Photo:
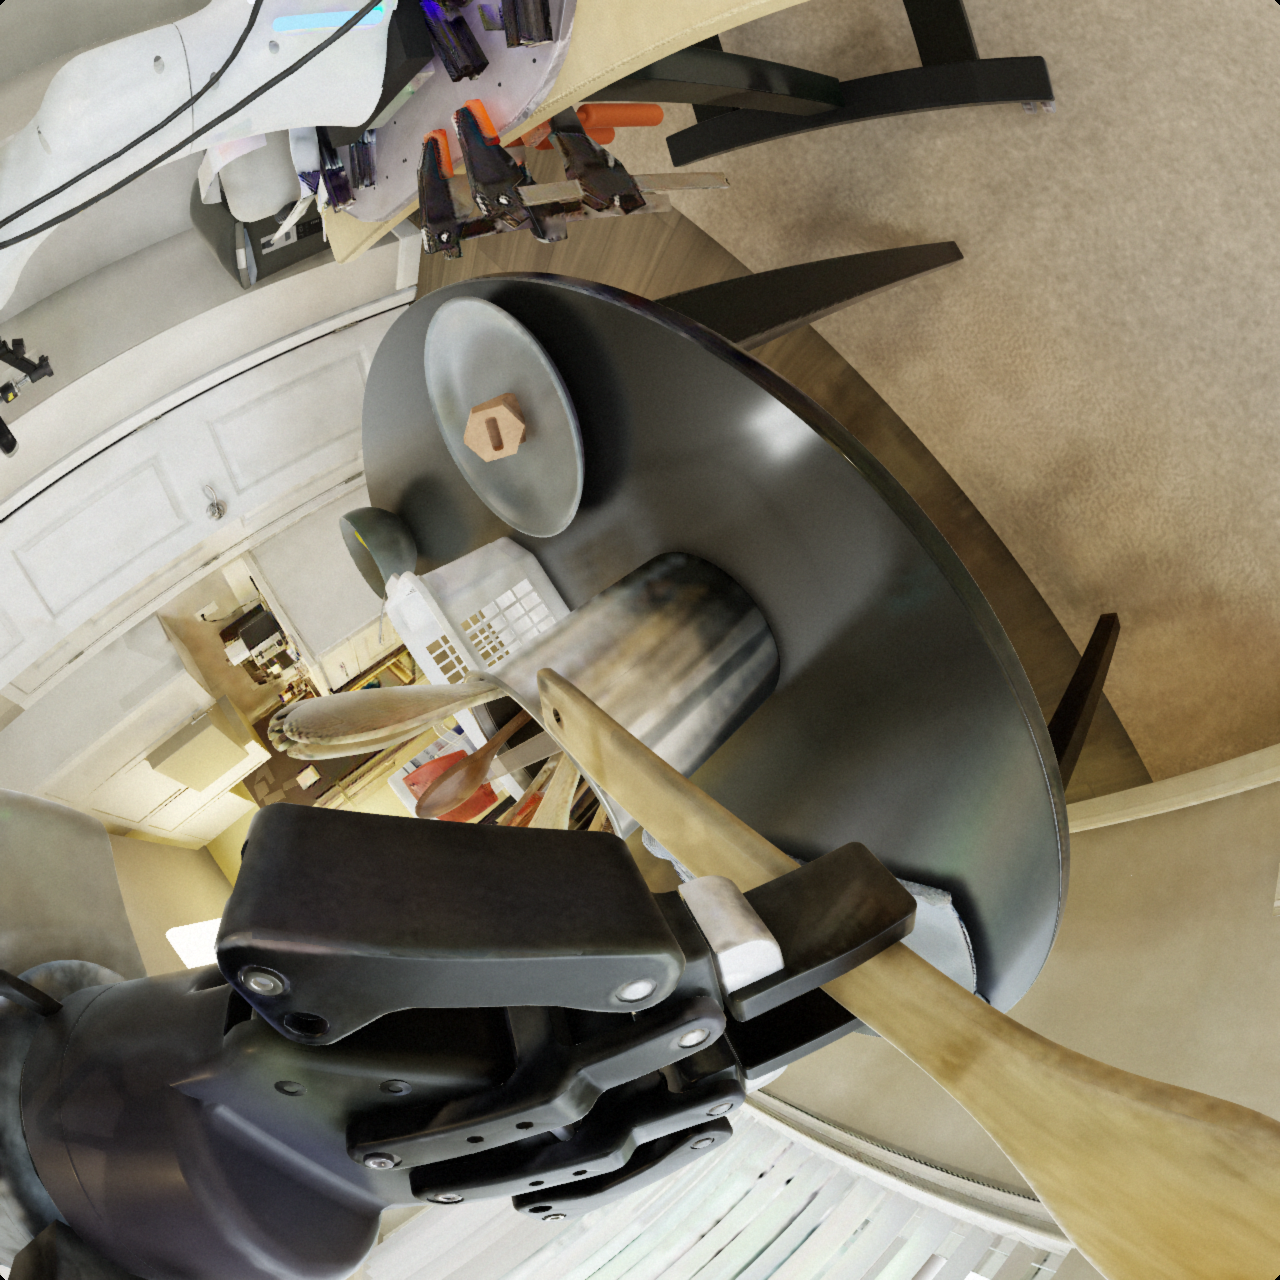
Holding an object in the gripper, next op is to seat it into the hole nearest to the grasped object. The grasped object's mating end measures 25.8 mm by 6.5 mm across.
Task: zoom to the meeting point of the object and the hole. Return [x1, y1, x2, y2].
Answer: [240, 270, 950, 980]
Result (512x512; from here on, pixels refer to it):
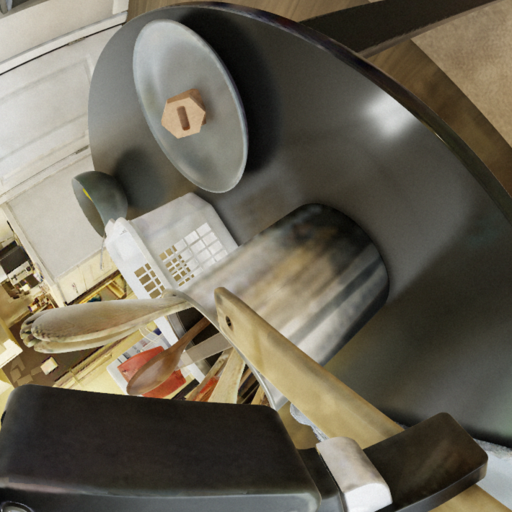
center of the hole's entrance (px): x=183, y=118
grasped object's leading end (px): x=220, y=307
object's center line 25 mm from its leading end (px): x=240, y=327
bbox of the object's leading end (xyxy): [212, 286, 228, 327]

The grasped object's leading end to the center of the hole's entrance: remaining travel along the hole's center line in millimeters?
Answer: Hard to tell at this size: about 245 to 293 mm. A closer look would settle it.
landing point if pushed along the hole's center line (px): x=183, y=117
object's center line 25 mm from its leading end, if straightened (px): x=228, y=343

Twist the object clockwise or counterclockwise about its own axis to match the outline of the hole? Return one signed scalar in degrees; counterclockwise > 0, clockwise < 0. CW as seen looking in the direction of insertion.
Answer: +11

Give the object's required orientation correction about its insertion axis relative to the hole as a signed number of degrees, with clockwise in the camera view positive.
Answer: -11°

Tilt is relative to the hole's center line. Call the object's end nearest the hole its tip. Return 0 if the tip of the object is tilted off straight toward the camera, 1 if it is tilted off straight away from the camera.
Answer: 1

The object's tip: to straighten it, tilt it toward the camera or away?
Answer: Toward, by 17°.
